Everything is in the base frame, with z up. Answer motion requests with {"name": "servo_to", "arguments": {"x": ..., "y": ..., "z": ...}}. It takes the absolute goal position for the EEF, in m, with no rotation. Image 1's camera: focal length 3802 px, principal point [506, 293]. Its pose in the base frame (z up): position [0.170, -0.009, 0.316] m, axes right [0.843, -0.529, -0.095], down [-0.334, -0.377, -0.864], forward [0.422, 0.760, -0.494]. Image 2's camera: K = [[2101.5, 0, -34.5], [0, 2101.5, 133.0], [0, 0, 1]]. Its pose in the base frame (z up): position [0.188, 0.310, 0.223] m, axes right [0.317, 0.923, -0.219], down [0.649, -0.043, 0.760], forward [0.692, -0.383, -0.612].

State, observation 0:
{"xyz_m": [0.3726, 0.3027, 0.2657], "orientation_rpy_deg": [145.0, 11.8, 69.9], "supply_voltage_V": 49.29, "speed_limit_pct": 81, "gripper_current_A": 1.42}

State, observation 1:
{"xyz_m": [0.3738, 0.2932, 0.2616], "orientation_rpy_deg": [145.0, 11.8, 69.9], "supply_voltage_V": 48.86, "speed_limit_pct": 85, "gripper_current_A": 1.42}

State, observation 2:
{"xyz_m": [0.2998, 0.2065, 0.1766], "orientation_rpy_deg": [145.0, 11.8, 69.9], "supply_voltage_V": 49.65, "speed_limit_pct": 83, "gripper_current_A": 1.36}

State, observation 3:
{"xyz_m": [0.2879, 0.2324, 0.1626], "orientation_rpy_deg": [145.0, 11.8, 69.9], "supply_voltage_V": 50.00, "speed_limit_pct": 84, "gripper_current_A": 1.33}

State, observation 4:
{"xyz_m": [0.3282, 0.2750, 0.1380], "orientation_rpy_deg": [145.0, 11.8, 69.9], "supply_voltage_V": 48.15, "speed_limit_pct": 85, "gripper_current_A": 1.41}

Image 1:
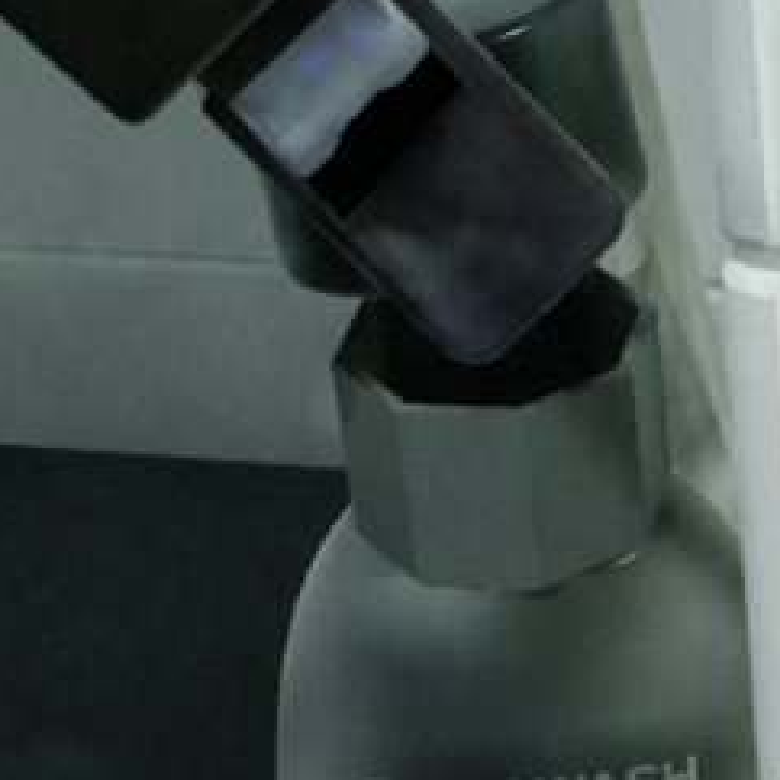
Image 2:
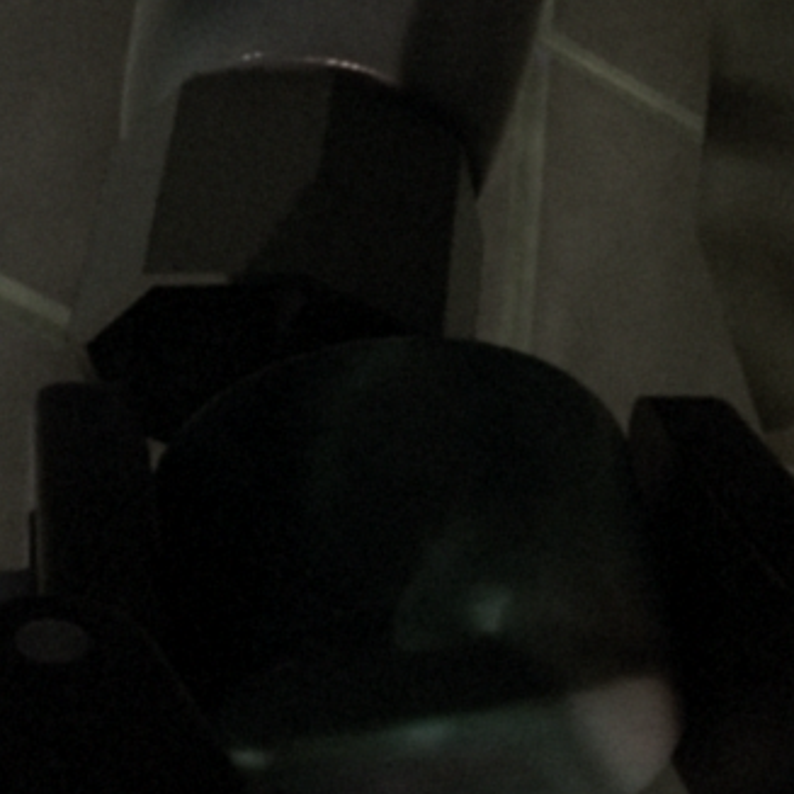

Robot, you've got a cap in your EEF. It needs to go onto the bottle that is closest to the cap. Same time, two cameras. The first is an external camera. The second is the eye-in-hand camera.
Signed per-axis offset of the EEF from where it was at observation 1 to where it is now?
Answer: [-0.0456, -0.0182, -0.1236]
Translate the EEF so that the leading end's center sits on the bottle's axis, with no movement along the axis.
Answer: {"name": "servo_to", "arguments": {"x": 0.3251, "y": 0.2660, "z": 0.1380}}
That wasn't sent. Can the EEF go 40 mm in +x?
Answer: {"name": "servo_to", "arguments": {"x": 0.3682, "y": 0.2750, "z": 0.1380}}
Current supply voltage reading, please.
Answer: 48.15 V
